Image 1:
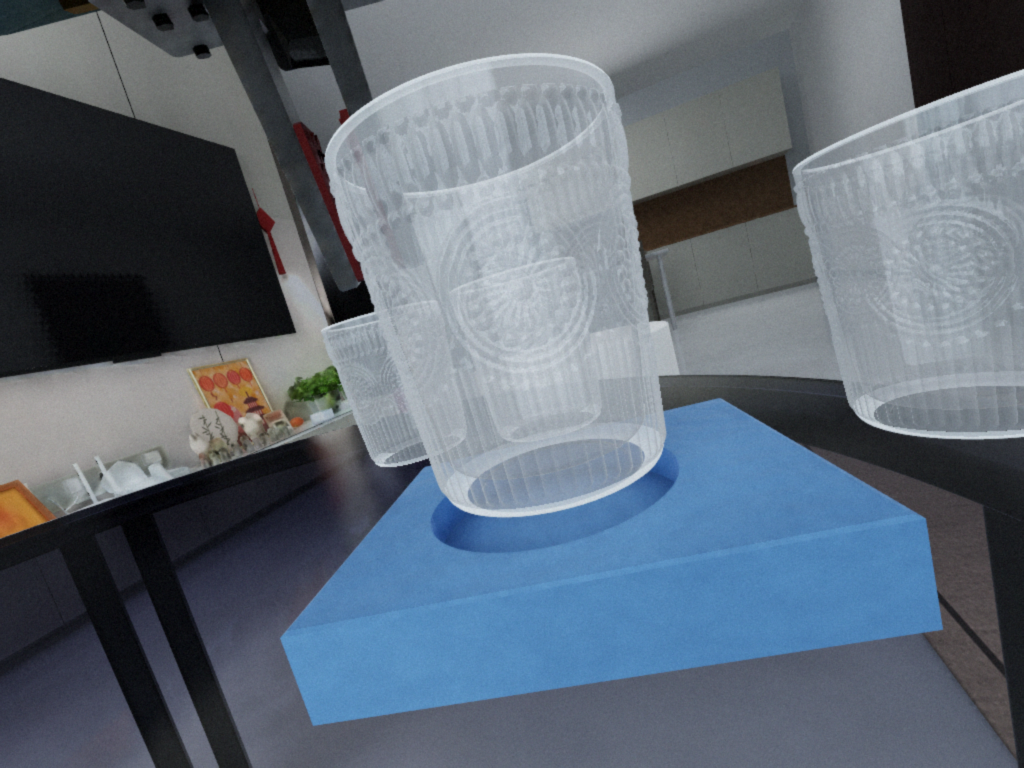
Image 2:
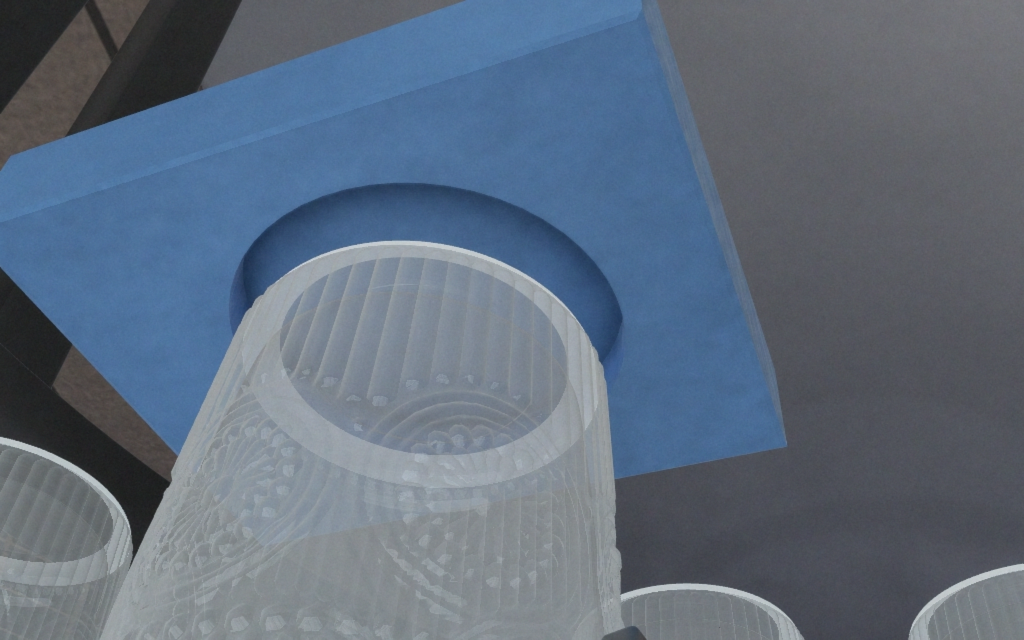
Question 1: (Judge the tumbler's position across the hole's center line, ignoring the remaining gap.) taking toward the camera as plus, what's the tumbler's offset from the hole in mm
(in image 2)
-3.5 mm
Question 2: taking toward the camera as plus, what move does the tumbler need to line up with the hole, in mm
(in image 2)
+3.5 mm
